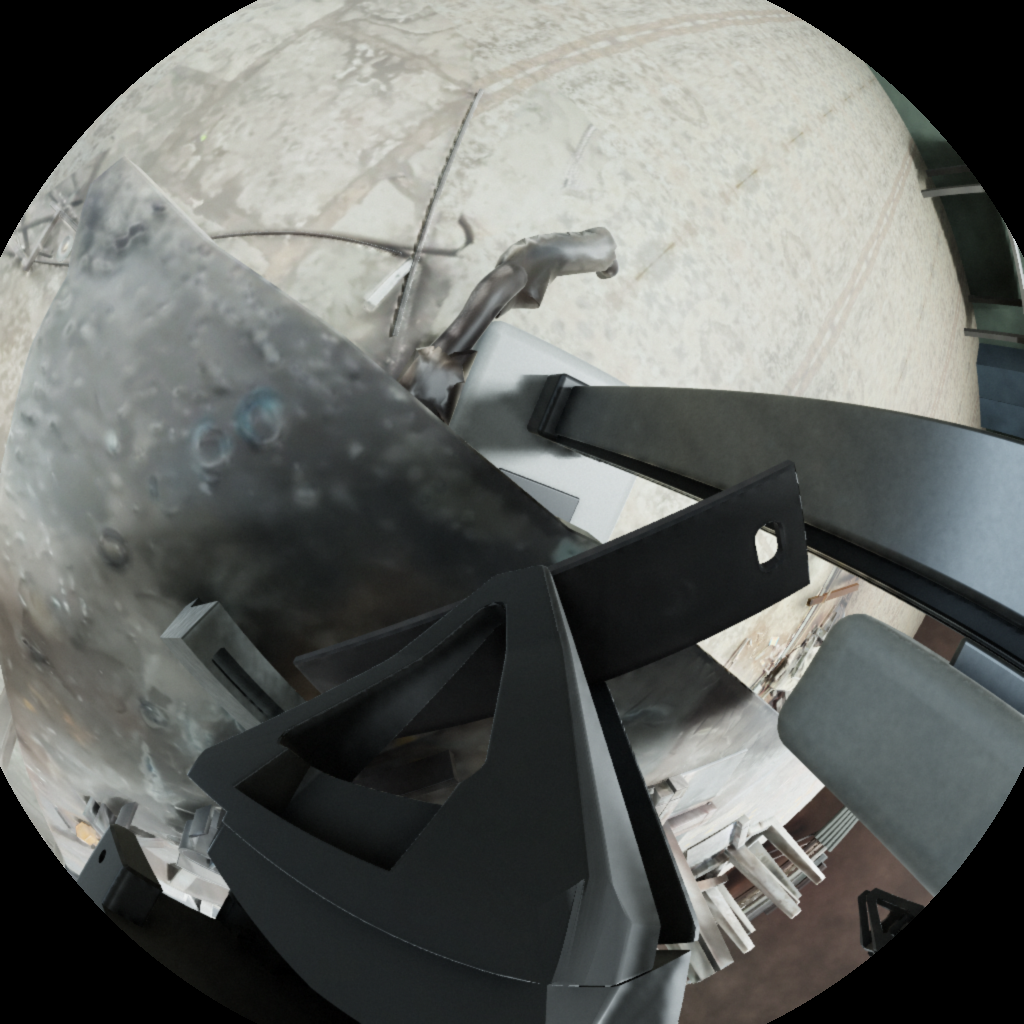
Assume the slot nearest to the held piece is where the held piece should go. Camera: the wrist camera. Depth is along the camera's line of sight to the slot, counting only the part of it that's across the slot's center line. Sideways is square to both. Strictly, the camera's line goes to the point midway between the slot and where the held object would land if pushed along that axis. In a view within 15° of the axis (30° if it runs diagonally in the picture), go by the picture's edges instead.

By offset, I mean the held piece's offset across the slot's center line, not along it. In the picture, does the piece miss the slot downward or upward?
It misses upward in the picture.
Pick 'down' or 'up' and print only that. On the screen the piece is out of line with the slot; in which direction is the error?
up
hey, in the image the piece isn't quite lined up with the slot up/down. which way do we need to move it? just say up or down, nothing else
down
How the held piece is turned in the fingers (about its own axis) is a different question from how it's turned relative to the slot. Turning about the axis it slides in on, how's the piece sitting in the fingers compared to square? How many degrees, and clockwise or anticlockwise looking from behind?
2 degrees clockwise
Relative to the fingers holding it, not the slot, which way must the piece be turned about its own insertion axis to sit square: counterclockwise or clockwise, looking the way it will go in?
Counterclockwise
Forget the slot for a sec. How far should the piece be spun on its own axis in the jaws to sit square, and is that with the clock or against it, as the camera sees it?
2 degrees against the clock
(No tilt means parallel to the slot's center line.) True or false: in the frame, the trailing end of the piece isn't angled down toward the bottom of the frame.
True
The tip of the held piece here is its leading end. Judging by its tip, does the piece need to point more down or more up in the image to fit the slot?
up
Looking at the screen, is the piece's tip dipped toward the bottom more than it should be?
Yes
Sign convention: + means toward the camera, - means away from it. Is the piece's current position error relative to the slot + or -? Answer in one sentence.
The error is -.
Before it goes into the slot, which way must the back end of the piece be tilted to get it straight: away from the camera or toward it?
The back end must be tilted 9° toward the camera.
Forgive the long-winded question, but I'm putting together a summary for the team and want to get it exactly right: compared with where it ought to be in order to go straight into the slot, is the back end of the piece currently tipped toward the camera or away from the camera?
Away
